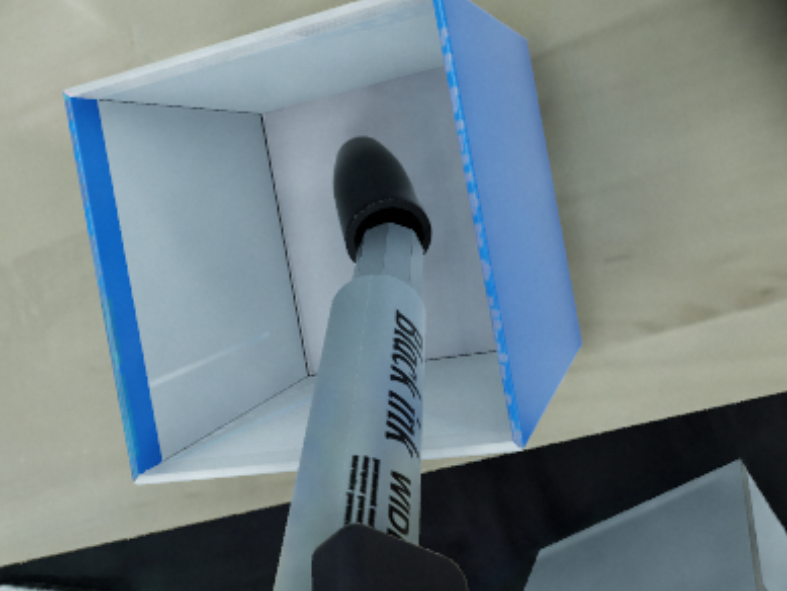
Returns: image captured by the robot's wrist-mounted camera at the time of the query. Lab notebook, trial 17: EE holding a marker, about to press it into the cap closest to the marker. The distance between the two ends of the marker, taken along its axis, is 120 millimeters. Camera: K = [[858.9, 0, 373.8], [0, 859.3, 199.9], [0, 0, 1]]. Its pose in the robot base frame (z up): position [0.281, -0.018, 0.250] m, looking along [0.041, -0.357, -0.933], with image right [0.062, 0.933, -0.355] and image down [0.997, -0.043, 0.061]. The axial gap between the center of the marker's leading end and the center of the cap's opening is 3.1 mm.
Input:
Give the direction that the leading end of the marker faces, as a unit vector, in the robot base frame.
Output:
[-0.41, -0.23, -0.88]

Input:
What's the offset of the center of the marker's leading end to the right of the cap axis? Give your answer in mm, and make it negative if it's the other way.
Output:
-0.7

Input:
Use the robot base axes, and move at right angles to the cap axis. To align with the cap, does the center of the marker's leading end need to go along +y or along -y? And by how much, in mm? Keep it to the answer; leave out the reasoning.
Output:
+y, 0.6 mm
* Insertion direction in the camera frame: [-0.16, -0.46, 0.88]
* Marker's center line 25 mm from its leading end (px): (384, 308)

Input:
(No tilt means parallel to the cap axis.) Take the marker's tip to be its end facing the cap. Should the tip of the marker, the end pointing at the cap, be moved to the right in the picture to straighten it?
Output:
No

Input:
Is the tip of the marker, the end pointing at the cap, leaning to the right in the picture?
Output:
Yes
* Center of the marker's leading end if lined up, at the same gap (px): (391, 244)

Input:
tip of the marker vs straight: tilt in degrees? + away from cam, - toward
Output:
+4°

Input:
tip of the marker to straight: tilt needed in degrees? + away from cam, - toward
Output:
-4°
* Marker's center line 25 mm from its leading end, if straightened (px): (410, 307)
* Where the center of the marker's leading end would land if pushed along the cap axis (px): (388, 244)

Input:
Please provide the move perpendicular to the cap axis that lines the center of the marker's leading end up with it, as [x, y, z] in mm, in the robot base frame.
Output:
[-1.5, 0.6, 0.5]

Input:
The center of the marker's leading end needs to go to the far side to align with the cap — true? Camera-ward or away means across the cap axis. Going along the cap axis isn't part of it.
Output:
No

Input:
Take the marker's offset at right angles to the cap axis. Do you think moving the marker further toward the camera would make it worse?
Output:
No

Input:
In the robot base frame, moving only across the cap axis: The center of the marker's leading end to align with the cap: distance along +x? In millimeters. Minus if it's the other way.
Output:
-1.5
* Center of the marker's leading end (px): (390, 250)

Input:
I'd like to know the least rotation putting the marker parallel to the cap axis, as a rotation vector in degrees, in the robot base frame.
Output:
[-12, 3, 5]
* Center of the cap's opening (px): (389, 238)
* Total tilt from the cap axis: 13 degrees
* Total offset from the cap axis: 1.7 mm
